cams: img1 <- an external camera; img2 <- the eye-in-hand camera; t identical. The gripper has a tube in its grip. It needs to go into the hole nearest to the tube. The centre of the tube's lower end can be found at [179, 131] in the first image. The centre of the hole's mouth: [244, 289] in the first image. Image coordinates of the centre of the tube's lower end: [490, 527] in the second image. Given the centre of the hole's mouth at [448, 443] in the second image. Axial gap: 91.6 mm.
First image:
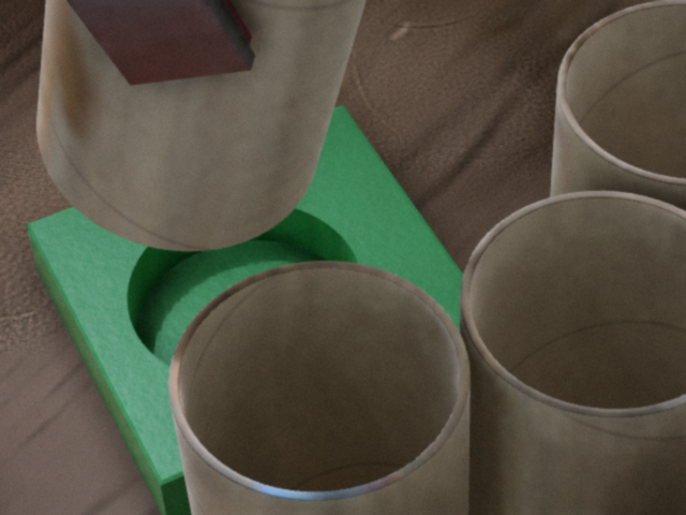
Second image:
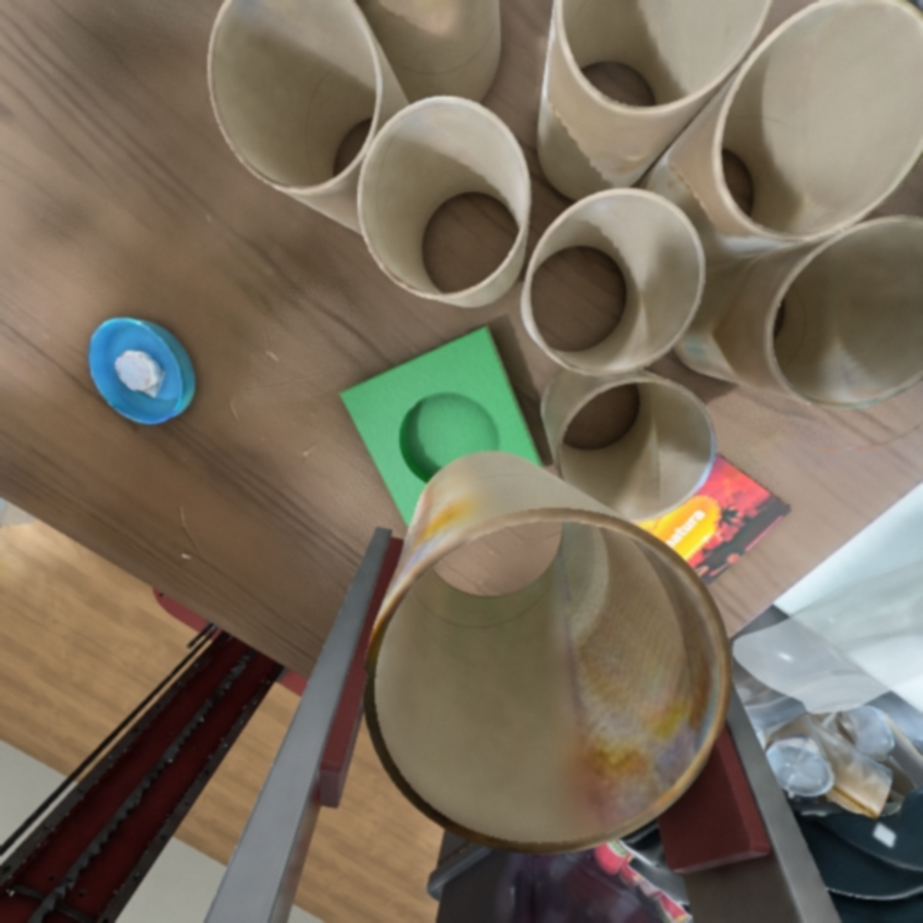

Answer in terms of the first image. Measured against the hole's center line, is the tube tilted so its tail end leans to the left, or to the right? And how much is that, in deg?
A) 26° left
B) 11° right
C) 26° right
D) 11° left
B
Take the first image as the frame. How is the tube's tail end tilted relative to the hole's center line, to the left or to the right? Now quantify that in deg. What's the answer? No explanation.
11° right
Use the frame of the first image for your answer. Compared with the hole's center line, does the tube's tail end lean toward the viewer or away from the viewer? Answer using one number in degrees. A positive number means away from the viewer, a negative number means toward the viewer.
-10
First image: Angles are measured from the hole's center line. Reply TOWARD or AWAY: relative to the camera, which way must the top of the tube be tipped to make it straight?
AWAY
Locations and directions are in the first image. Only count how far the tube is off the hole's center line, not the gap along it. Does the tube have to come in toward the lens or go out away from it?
out
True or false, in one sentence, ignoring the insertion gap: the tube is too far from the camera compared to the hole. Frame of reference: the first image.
False, it is not too far from the camera.
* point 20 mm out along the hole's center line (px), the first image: [238, 239]
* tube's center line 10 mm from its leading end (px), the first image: [184, 103]
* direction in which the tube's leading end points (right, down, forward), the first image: [-0.18, 0.53, 0.83]
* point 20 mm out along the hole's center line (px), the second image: [442, 453]
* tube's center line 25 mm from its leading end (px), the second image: [498, 548]
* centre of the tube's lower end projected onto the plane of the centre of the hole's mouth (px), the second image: [499, 455]
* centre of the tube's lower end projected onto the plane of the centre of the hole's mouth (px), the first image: [218, 386]
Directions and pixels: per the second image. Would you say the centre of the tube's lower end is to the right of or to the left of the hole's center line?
right
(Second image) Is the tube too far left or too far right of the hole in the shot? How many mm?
Right, 32.1 mm
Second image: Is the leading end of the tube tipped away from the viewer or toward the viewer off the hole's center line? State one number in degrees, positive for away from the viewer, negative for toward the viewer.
14
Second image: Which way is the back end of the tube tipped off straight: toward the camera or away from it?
The back end is tipped toward the camera.
